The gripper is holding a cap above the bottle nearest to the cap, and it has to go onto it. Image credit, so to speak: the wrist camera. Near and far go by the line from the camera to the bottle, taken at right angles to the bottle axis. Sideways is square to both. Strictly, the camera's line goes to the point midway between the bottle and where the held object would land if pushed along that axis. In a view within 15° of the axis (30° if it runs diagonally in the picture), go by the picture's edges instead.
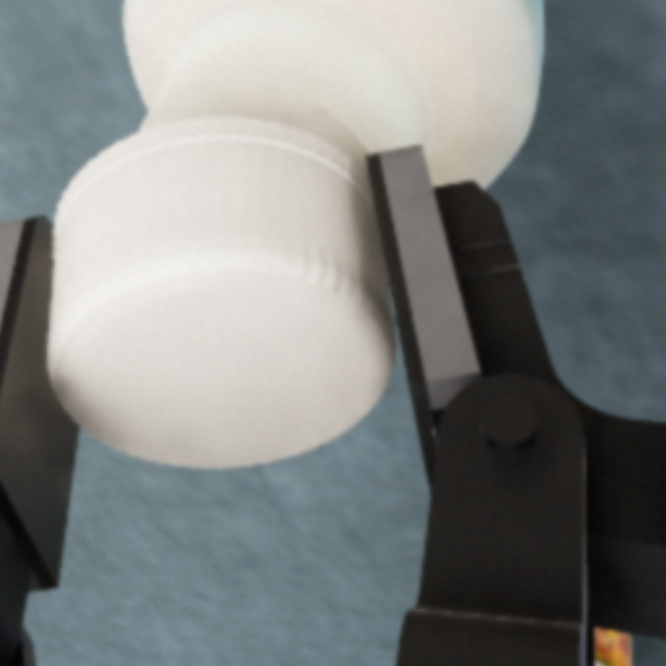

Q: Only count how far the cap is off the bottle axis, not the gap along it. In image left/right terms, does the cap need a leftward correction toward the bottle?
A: No

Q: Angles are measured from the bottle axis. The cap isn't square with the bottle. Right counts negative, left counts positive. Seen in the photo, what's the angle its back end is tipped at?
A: -22°

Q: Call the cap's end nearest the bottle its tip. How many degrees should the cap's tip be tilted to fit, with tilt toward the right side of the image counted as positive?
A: 22°
